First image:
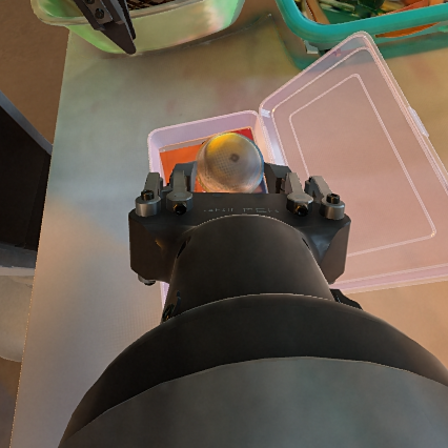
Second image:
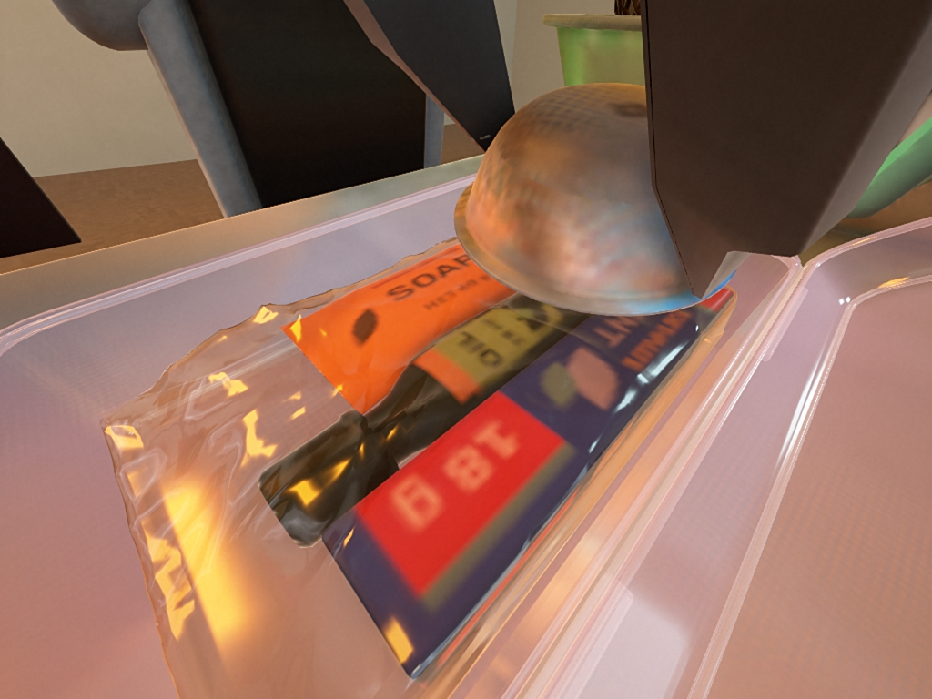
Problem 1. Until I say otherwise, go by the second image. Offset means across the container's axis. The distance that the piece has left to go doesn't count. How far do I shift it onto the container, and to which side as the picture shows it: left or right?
26.2 mm to the left
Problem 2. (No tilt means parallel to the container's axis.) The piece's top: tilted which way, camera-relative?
Toward the camera.
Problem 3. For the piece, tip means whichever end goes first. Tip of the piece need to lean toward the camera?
Yes
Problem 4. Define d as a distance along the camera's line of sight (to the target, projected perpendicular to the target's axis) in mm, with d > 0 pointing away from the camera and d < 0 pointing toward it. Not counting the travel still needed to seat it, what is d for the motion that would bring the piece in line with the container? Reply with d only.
-9.8
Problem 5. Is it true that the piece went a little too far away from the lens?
Yes
